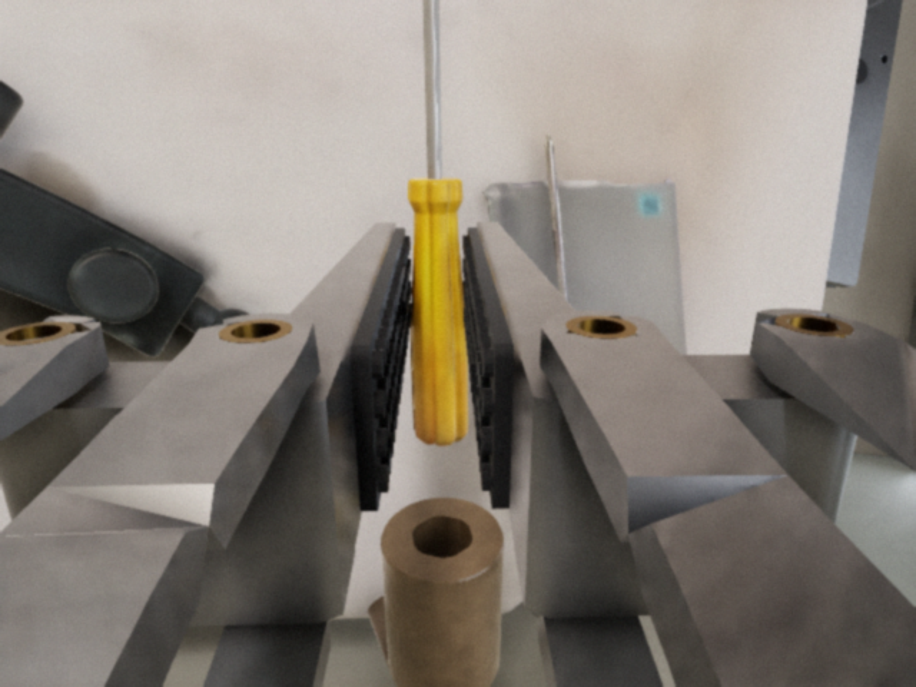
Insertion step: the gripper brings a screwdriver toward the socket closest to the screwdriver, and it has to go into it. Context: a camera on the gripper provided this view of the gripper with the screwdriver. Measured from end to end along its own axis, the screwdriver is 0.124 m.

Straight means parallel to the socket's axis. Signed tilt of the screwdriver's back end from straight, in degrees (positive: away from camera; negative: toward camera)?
+6°
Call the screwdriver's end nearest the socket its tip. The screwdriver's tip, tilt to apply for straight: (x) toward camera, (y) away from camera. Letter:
y
